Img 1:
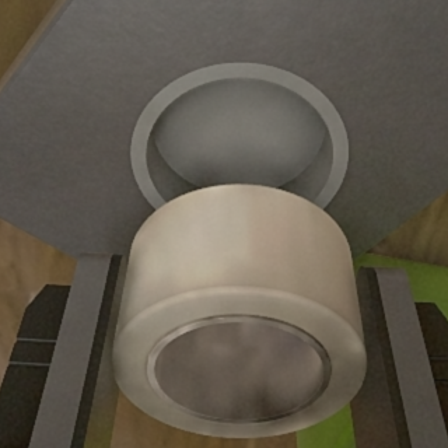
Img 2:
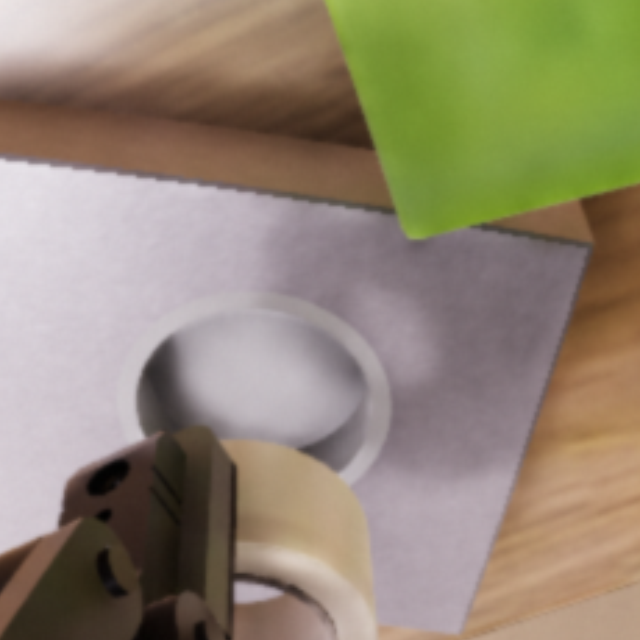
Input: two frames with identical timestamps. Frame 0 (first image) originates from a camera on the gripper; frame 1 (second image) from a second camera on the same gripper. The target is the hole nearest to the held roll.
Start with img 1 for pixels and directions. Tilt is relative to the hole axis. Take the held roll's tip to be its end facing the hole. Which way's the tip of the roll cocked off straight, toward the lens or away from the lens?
Toward
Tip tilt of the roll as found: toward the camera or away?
As found, the tip is tilted 2.5° toward the camera.
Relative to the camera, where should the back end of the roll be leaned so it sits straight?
Toward the camera
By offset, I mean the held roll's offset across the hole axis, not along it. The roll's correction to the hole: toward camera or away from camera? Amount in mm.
Away from camera, 0.6 mm.
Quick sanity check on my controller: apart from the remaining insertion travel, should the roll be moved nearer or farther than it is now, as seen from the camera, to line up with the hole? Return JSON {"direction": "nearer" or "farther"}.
{"direction": "farther"}
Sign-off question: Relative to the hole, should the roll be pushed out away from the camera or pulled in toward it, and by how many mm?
Out away from the camera, 0.6 mm
